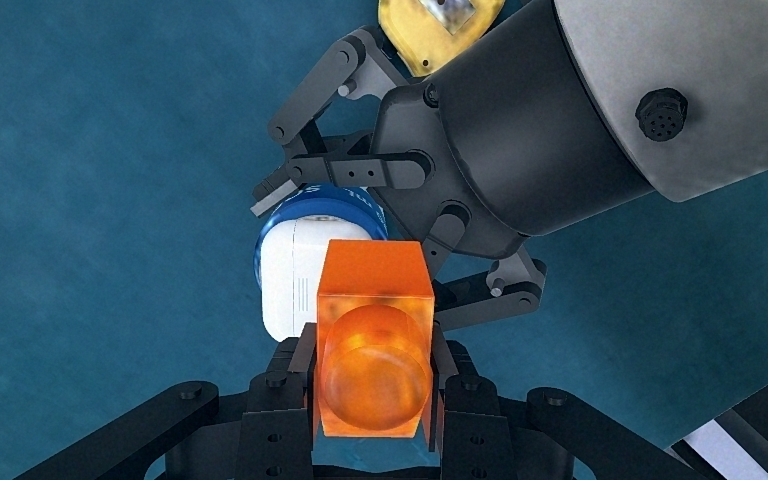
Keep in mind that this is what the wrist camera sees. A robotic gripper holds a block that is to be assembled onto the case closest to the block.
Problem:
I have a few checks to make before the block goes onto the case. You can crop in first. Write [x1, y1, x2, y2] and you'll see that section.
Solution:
[210, 110, 550, 450]
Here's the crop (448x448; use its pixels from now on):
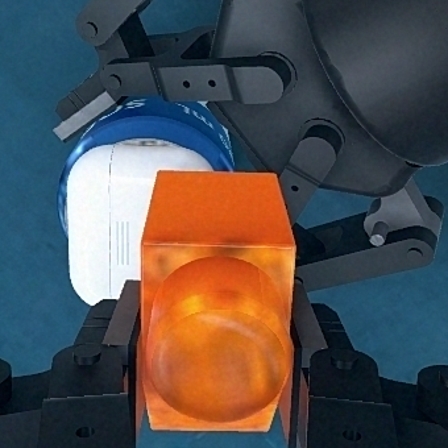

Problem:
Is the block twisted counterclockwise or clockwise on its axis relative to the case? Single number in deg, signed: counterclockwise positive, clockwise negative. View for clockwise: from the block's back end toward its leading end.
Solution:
+0.5

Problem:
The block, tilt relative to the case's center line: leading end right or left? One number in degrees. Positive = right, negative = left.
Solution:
-0.3

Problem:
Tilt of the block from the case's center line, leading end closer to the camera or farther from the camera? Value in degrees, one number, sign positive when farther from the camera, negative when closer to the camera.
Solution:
-1.8

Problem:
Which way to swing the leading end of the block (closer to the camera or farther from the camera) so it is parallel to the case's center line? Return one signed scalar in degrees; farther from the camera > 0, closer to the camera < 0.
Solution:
+1.8
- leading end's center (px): [213, 281]
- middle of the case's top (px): [139, 244]
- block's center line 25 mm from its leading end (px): [213, 336]
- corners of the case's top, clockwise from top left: [80, 175], [199, 180], [195, 308], [83, 305]
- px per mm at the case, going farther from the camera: 3.1
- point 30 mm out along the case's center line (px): [127, 293]
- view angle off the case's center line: 24.7°
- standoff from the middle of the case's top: 0.024 m
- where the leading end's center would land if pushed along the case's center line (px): [213, 244]
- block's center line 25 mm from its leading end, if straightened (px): [213, 333]
